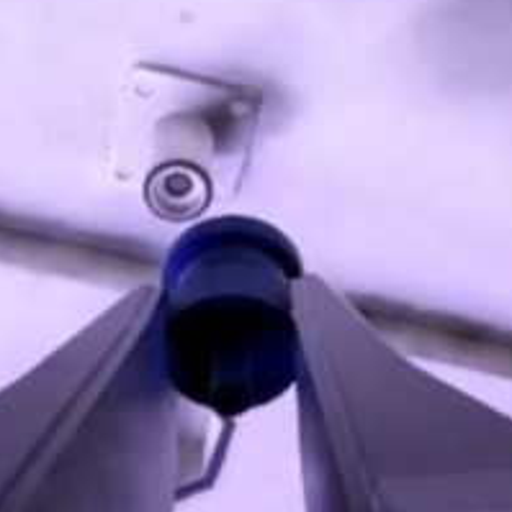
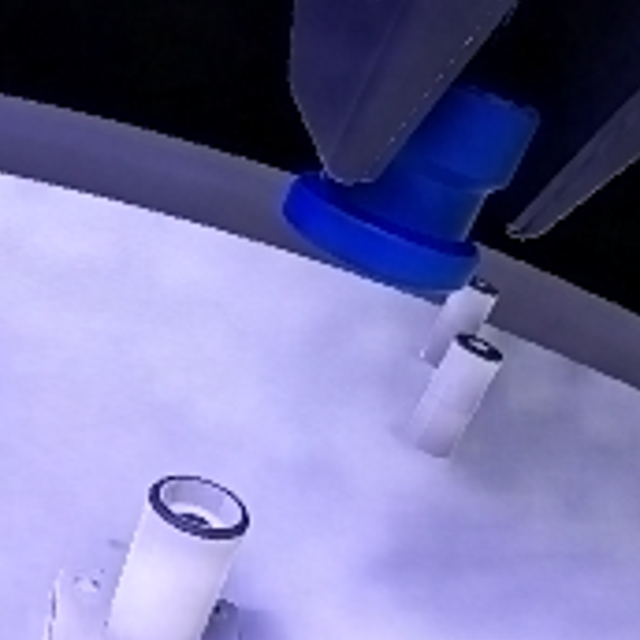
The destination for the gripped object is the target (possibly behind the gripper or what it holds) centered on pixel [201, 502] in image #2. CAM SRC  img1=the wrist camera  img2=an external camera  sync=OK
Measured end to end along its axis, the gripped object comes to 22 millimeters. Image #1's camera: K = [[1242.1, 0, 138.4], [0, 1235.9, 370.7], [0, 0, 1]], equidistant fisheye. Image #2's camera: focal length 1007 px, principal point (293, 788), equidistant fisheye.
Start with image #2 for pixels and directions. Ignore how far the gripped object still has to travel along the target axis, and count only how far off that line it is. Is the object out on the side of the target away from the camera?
Yes
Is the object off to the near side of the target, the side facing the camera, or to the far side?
far
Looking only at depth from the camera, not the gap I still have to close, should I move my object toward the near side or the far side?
Toward the near side.
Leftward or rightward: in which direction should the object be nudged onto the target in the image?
Leftward
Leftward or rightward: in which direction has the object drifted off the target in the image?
Rightward
